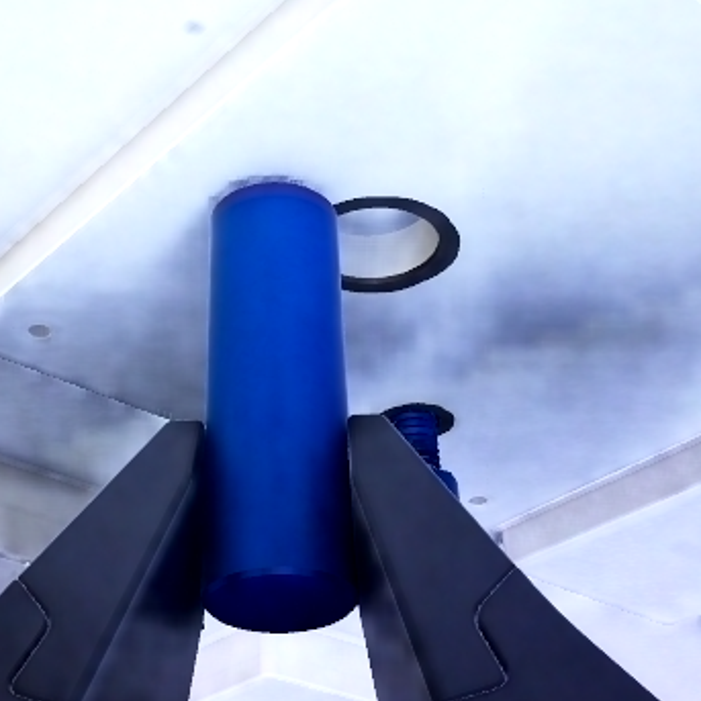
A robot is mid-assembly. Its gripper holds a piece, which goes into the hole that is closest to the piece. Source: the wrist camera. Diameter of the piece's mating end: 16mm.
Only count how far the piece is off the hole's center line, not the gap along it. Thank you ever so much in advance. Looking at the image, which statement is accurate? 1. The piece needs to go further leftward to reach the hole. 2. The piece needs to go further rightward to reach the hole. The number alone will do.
2

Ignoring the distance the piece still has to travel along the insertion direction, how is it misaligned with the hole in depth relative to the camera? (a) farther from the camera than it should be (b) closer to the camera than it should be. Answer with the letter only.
b

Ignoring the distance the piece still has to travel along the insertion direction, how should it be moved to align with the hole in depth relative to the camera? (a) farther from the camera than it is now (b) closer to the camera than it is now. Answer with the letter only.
a
